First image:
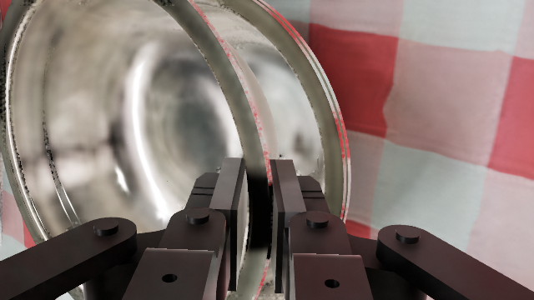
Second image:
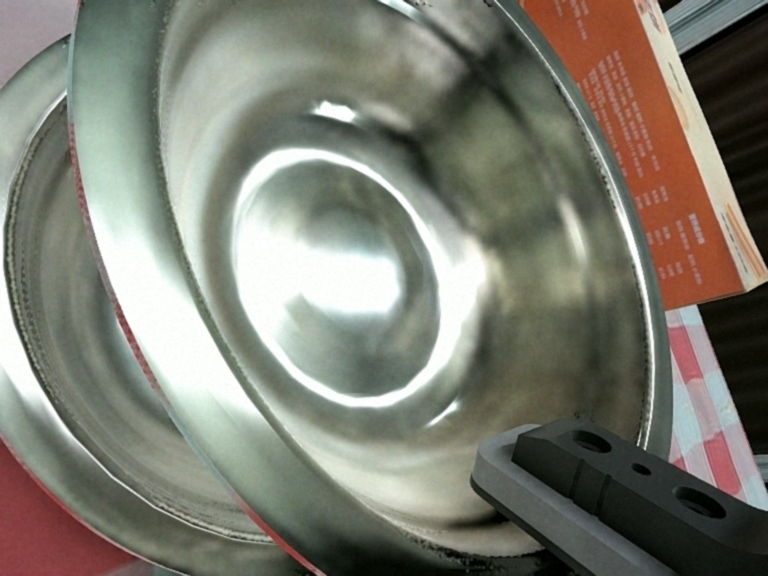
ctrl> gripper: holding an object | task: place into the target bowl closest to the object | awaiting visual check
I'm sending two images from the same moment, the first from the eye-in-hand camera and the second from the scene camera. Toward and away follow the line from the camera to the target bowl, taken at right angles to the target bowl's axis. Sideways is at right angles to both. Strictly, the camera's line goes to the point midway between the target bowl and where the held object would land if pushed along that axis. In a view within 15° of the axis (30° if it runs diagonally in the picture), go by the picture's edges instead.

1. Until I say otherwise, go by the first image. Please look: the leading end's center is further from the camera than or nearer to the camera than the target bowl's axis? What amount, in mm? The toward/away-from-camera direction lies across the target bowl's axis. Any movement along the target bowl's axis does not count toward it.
nearer, 5.9 mm
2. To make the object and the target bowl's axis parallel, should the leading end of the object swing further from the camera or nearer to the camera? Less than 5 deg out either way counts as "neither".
neither
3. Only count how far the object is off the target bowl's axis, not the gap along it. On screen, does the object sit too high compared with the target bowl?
Yes
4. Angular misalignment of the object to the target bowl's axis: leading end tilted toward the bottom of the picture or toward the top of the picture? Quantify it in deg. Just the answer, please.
0 deg
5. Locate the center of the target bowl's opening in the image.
(197, 152)
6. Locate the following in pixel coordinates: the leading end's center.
(197, 135)
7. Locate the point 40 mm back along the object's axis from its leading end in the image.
(114, 162)
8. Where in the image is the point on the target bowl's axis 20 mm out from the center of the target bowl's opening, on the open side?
(159, 165)
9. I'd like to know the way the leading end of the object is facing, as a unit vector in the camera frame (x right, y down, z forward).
[0.59, -0.24, 0.77]
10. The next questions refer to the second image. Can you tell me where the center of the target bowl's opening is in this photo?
(320, 266)
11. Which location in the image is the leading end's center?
(355, 273)
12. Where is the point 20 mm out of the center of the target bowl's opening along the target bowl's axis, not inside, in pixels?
(371, 236)
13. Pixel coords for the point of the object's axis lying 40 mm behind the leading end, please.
(480, 206)
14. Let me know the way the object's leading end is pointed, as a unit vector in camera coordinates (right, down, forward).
[-0.63, 0.29, 0.72]
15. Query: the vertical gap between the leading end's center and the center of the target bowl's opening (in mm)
2.2 mm
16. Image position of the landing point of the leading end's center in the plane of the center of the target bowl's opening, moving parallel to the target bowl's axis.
(350, 275)
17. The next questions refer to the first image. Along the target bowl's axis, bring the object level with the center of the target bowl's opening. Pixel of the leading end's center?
(201, 133)
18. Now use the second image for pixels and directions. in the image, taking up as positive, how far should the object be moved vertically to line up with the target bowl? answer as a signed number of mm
+5.5 mm
